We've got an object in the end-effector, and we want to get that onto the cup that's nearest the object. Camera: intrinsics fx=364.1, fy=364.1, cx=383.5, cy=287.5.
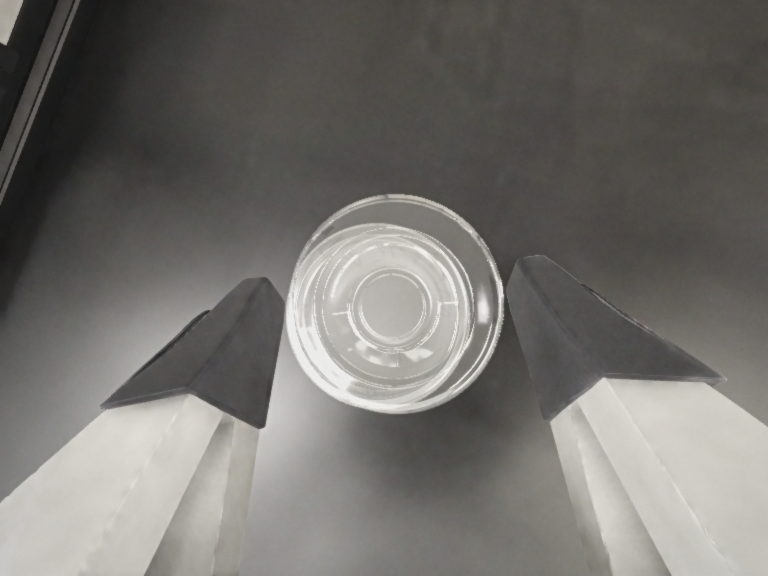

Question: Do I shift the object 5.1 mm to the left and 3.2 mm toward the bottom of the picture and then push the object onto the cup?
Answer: Not yet. Swing the object's tail end 3 degrees to the left, pivoting on its leading end. Then make that move, and guide it straight on.
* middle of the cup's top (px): x=374, y=317
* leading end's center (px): x=394, y=304
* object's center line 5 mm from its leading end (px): x=392, y=306
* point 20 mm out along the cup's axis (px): x=355, y=327
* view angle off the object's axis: 5 degrees
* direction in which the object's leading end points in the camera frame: [0.08, -0.03, 1.00]
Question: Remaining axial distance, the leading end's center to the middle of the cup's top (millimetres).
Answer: Unclear when looking along the axis: roughly 1 to 12 mm. A side view would help.
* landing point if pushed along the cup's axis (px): x=395, y=303
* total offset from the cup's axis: 6.0 mm
